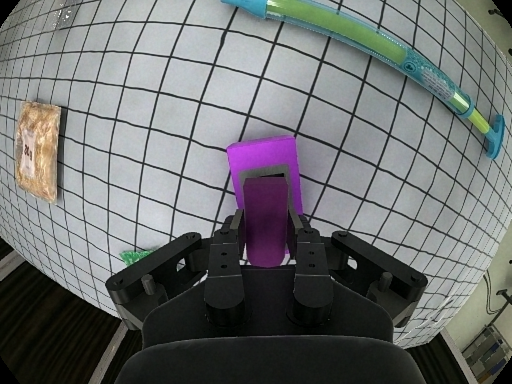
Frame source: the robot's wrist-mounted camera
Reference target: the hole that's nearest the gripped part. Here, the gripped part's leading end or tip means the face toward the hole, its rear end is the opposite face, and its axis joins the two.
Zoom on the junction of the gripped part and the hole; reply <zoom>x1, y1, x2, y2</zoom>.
<zoom>200, 130, 340, 270</zoom>
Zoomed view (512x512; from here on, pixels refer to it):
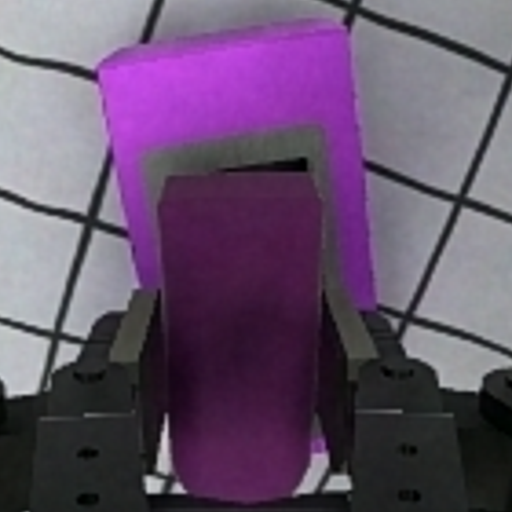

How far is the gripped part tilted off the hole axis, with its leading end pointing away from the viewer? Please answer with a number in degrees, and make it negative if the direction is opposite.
-1

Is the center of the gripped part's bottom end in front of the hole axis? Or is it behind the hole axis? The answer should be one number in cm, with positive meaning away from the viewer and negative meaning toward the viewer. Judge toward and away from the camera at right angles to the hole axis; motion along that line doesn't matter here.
-0.22

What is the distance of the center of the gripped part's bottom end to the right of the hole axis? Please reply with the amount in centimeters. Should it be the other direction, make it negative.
-0.39

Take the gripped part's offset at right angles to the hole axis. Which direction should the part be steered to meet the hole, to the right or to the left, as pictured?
It should be steered to the right.

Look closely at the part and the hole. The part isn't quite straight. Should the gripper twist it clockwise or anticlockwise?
anticlockwise

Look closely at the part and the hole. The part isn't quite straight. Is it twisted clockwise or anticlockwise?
clockwise

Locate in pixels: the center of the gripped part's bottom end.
(239, 308)

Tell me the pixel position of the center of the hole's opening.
(256, 303)

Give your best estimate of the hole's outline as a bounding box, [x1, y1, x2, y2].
[159, 155, 339, 429]

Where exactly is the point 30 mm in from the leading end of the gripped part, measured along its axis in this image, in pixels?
(240, 380)

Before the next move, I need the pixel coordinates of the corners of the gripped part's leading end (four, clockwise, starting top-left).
(163, 171), (314, 170), (304, 425), (173, 425)

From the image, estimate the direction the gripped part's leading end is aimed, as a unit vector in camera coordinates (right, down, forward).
[0.03, -0.34, 0.94]

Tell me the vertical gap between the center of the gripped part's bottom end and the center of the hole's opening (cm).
0.68 cm

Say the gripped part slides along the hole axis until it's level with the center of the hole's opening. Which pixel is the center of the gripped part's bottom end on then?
(238, 296)
